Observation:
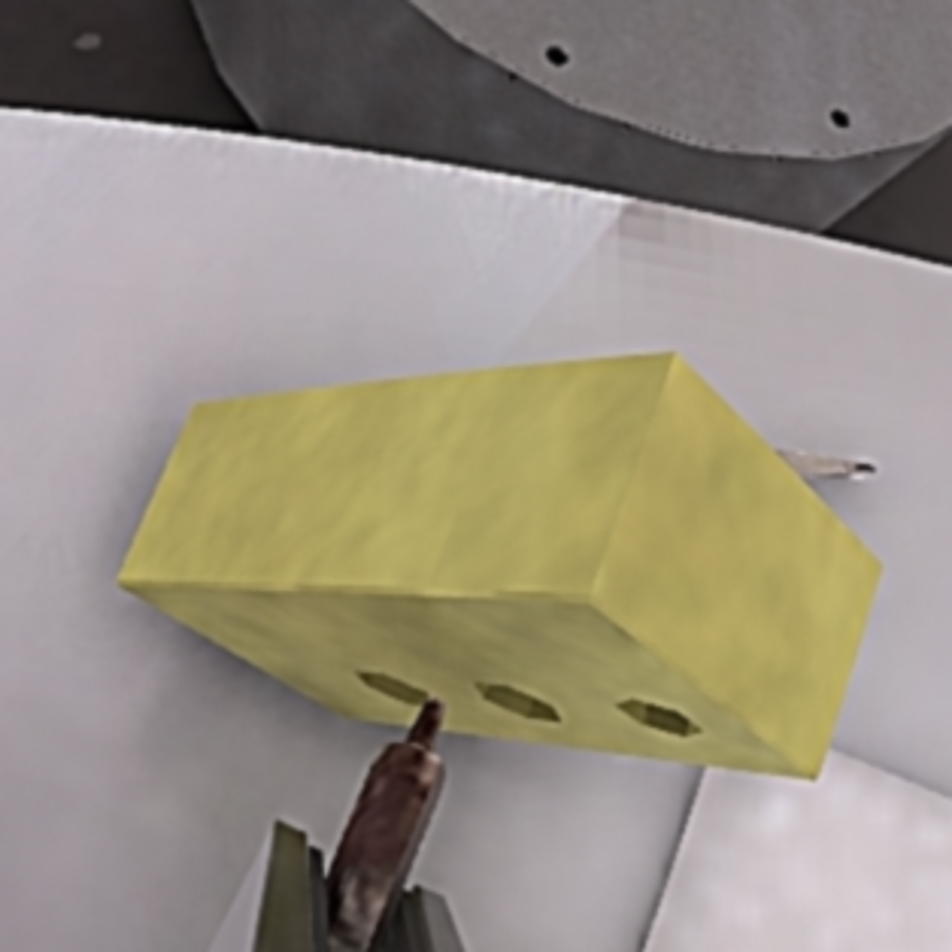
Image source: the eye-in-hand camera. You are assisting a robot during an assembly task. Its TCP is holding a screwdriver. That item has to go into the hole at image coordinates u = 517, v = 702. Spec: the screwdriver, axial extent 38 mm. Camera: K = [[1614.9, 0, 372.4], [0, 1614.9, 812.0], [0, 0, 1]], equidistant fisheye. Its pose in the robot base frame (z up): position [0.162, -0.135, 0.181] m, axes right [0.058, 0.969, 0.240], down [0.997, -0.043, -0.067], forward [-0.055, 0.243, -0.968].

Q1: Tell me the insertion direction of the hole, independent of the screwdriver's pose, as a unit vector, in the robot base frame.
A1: [-0.91, 0.42, 0.00]

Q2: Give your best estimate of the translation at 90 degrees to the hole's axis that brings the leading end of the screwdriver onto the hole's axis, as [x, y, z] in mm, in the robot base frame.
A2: [3.9, 8.5, -2.4]

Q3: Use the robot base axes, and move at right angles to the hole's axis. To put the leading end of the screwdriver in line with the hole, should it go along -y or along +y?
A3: +y

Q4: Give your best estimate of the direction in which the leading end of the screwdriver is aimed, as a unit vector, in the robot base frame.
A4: [-0.88, 0.46, -0.12]

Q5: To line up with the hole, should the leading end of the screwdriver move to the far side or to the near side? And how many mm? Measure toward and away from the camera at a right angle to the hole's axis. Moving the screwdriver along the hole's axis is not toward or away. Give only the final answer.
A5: Far side, 4.6 mm

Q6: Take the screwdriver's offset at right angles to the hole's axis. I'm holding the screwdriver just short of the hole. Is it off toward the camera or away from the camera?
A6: It's off toward the camera.

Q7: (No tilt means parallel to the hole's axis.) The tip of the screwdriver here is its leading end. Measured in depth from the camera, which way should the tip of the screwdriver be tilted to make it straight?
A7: Toward the camera

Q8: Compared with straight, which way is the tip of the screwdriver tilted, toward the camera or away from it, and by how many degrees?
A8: Away from the camera, 7°

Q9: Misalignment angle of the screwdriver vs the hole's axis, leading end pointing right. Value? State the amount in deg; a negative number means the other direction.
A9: 1
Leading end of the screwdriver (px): (437, 702)
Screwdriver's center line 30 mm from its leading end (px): (338, 948)
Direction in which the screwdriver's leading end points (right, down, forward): [0.36, -0.89, 0.28]
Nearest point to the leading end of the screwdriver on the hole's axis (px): (504, 737)
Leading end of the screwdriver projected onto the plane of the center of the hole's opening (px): (450, 666)
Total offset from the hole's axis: 9.7 mm
